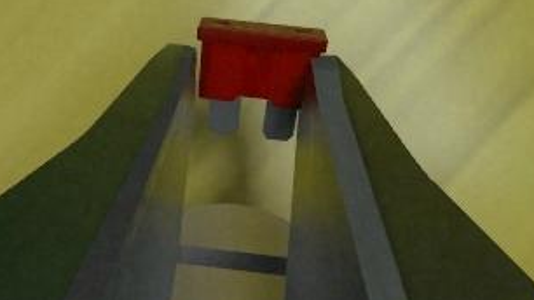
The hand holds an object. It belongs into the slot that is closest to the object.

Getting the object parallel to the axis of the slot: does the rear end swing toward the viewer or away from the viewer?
Away
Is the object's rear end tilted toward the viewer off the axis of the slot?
Yes
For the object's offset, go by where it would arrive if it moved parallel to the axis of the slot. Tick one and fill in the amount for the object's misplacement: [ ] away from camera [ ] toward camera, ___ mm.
Away from camera, 6.1 mm
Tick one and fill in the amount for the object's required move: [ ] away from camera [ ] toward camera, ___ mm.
Toward camera, 6.1 mm
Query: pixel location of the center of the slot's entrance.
(233, 260)
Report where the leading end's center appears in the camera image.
(249, 136)
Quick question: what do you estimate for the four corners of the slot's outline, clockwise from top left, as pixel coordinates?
(179, 244), (289, 257), (291, 276), (175, 262)
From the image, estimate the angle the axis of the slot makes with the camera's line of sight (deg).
49
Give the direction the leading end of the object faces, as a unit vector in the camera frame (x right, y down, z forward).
[-0.08, 0.89, 0.44]
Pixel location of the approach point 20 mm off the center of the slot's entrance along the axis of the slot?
(246, 159)
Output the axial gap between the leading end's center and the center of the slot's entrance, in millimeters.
21.0
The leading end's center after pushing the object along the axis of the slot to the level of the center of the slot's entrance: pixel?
(236, 237)
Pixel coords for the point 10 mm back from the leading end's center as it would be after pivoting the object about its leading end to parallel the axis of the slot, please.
(256, 81)
